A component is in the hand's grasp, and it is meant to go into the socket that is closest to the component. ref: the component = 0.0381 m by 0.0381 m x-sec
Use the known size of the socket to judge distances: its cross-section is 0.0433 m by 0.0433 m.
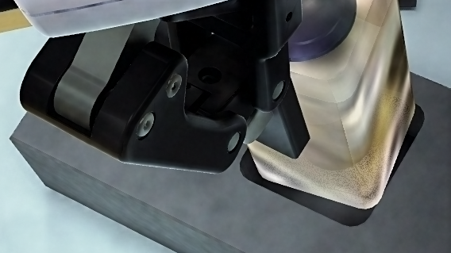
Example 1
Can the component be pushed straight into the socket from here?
No. Roll the component 8 degrees clockwise, as seen from its top. Then guide it straight in.
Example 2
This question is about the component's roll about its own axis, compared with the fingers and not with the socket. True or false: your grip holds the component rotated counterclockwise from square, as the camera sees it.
True
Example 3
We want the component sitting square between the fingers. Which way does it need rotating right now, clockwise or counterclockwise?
It needs rotating clockwise, by 11°.
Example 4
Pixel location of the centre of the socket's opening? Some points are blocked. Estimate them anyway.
(331, 141)
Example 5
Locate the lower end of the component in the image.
(336, 138)
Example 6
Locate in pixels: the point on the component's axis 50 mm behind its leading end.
(314, 61)
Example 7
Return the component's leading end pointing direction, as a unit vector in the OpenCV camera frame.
[0.23, 0.39, 0.89]
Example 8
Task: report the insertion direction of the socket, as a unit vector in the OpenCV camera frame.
[0.24, 0.41, 0.88]
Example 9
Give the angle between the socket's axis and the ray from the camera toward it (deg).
26 degrees
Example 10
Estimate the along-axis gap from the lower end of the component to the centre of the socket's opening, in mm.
2.1 mm
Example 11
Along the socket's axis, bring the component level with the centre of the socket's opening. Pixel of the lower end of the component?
(337, 141)
